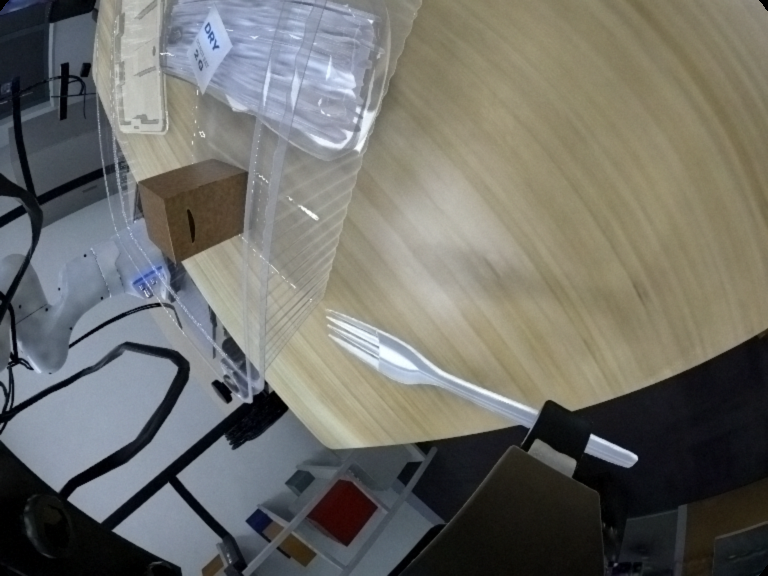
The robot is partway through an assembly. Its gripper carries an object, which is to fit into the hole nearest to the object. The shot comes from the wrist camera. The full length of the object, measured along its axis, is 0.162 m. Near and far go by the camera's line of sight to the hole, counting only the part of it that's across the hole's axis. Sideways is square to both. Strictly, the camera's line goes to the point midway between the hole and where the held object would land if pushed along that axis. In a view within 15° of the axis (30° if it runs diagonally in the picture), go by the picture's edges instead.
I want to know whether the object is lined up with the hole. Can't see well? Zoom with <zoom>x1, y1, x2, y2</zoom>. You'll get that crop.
<zoom>110, 116, 570, 576</zoom>
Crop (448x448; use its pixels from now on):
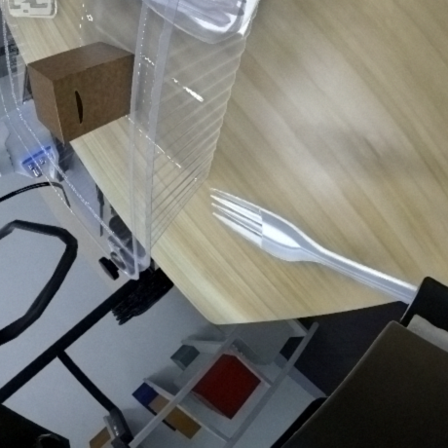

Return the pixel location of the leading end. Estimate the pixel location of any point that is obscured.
(211,199)

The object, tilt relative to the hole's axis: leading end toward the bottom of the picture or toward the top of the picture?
down

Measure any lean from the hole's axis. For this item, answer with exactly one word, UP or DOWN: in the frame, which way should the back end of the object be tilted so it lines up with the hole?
DOWN

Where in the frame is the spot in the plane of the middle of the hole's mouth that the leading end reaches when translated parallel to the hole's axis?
(91,119)

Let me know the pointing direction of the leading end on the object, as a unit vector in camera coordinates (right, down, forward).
[-0.79, -0.31, 0.52]

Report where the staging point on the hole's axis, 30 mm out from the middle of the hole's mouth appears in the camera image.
(99,120)

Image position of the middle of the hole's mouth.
(80,106)

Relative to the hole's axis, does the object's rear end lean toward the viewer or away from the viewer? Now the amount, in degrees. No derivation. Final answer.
11 degrees toward

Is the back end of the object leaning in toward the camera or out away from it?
toward

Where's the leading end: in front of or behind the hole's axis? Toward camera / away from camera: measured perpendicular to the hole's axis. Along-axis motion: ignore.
behind

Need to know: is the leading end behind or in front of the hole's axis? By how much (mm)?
16.4 mm behind
